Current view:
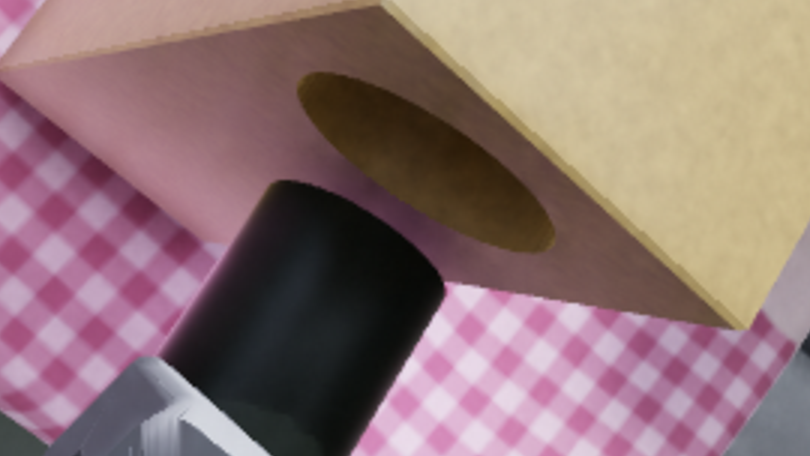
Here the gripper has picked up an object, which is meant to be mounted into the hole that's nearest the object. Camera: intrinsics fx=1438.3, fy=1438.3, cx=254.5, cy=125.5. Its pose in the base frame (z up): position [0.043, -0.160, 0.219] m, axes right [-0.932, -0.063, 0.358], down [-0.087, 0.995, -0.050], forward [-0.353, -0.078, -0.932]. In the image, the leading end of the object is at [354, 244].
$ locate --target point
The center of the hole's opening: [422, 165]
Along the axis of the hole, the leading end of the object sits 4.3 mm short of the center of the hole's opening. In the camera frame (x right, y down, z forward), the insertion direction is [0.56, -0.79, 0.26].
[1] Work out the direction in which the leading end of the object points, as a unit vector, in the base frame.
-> [-0.55, -0.83, -0.09]
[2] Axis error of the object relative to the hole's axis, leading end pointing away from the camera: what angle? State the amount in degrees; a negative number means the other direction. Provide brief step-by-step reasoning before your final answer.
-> If it were straight, the object would be seen about 77° from end-on
It's seen about 71° from end-on
Its back end leans 77 - 71 = 6° closer to the camera, so its leading end points farther from the camera
Answer: 6
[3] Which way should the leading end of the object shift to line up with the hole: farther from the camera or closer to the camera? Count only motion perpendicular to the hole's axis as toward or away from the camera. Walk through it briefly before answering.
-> Leading end at [354, 244], hole at [422, 165]
Gap along the axis ≈ 4.3 mm
Pushed straight in, it lands at [377, 210]
Its miss has a component of 61.5 px farther from the camera
Scale that way ≈ 2.88 px/mm
Offset = 61.5 / 2.88 = 21.4 mm
Answer: Closer
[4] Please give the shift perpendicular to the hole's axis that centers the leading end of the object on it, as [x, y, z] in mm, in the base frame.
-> [5.7, -3.6, 20.3]
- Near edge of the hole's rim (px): [450, 124]
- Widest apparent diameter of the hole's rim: 302 px
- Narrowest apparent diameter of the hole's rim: 90 px
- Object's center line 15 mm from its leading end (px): [276, 366]
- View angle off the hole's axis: 73 deg
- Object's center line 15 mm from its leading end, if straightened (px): [273, 367]
